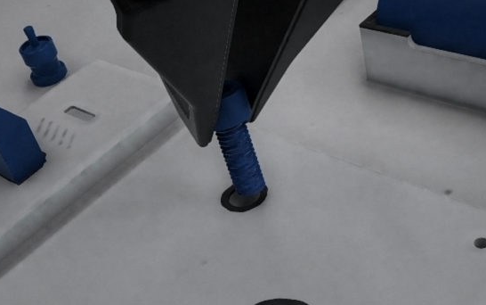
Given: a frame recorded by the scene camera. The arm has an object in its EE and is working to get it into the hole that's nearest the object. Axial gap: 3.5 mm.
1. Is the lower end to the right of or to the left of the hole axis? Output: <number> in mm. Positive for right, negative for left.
2

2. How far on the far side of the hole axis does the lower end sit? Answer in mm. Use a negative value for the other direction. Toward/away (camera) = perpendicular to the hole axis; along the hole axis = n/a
-2

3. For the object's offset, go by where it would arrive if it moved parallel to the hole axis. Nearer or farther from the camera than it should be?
nearer

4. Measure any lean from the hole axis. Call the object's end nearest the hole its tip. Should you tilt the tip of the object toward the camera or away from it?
away

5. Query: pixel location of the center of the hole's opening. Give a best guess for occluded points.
(244, 195)

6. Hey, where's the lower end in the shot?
(250, 188)

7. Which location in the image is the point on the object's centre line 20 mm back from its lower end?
(227, 120)

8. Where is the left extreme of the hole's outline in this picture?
(228, 200)

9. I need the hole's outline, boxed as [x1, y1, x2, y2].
[228, 184, 260, 206]

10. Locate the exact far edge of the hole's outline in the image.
(241, 185)

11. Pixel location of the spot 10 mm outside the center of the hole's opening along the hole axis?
(235, 167)

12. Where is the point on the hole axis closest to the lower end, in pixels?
(241, 185)
